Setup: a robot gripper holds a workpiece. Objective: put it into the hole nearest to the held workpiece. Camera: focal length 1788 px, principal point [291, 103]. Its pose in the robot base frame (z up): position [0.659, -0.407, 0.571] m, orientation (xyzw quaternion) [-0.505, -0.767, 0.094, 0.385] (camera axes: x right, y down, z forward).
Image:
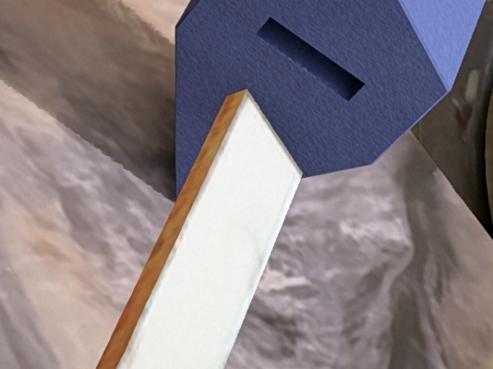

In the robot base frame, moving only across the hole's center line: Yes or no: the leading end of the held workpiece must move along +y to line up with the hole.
Yes
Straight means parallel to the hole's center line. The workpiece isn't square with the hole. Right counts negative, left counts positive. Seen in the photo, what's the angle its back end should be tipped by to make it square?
2°
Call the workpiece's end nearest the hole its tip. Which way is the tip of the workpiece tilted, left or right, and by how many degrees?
Left, 2 degrees
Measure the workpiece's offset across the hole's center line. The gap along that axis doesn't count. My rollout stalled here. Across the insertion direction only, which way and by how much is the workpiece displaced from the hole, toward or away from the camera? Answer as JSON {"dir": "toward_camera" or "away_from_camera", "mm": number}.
{"dir": "away_from_camera", "mm": 4}
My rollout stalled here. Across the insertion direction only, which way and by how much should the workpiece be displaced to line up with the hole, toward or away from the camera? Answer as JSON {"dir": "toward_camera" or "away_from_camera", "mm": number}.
{"dir": "toward_camera", "mm": 4}
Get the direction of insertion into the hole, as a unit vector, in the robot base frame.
[-0.99, 0.13, 0.00]
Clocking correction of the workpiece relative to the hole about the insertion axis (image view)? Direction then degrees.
CCW 27 deg
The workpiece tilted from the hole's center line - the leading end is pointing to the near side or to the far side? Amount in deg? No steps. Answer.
Far side, 4°
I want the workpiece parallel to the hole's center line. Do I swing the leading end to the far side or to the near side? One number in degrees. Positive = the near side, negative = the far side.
+4
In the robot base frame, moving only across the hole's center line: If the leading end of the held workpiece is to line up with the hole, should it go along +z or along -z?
+z
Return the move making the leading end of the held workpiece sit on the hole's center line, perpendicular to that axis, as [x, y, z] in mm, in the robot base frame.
[0.1, 0.9, 4.0]
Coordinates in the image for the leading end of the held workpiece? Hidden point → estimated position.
[265, 134]
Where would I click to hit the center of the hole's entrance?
[309, 59]
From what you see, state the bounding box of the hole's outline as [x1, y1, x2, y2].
[254, 16, 365, 101]
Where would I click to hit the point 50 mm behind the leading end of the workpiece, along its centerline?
[205, 269]
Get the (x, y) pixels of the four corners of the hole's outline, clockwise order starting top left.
[270, 16], [365, 84], [348, 101], [254, 35]
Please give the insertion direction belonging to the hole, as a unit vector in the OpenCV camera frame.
[0.31, -0.63, 0.71]
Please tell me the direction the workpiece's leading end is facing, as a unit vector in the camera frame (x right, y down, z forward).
[0.26, -0.60, 0.76]
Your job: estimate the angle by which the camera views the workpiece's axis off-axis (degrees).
42°
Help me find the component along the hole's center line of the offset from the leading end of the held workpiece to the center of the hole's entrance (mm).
27 mm
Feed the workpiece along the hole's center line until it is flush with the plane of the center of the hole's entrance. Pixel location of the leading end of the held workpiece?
[298, 66]
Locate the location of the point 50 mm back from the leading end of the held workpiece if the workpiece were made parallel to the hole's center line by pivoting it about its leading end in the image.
[195, 276]
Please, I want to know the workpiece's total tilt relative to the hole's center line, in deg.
4°
